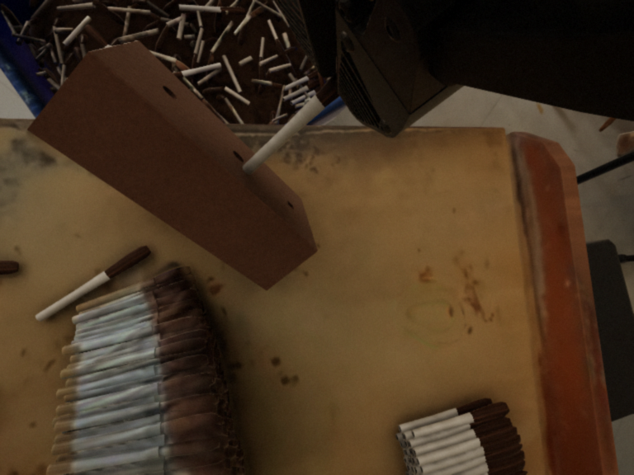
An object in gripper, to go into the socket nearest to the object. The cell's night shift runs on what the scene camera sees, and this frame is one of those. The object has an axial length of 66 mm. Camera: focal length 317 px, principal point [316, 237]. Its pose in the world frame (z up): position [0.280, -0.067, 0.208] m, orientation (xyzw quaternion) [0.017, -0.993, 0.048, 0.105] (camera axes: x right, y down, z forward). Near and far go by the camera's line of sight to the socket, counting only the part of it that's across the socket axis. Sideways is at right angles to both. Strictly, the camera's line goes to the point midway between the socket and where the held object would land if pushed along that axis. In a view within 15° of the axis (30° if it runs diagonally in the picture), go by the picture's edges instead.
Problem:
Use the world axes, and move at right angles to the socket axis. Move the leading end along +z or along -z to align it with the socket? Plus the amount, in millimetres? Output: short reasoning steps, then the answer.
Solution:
Move toward the bottom of the picture ≈ -6.3 mm, along [-0.73, 0.64, -0.23]
Move to the far side ≈ 9.7 mm, along [-0.15, -0.48, -0.86]
z: -6.3 × -0.23 + 9.7 × -0.86 = -6.9 mm
Final answer: -z, 6.9 mm
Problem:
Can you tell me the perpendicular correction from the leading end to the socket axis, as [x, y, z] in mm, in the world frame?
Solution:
[3.1, -8.8, -6.9]
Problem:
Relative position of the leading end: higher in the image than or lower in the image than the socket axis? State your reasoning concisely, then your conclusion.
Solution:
Leading end at [246, 170], socket at [238, 156]
Gap along the axis ≈ 1.0 mm
Pushed straight in, it lands at [244, 172]
Its miss has a component of 15.8 px toward the bottom of the picture
Scale that way ≈ 2.5 px/mm
Offset = 15.8 / 2.5 = 6.3 mm
Final answer: lower
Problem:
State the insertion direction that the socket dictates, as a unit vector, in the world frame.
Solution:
[0.67, 0.59, -0.45]
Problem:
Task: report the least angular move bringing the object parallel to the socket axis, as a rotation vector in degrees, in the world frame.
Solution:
[5, -5, 1]
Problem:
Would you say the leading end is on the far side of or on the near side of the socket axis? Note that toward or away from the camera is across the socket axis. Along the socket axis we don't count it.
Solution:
near side
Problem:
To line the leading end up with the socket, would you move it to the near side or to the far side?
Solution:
far side
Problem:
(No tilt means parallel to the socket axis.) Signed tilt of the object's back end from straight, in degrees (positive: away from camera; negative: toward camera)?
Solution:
-7°
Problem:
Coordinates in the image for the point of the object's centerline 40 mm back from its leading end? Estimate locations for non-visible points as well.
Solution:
[320, 101]
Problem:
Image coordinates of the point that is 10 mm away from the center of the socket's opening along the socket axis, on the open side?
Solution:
[255, 140]
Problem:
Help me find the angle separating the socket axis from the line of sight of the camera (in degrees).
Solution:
75 degrees
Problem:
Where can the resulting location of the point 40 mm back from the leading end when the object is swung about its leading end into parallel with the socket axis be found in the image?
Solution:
[321, 101]
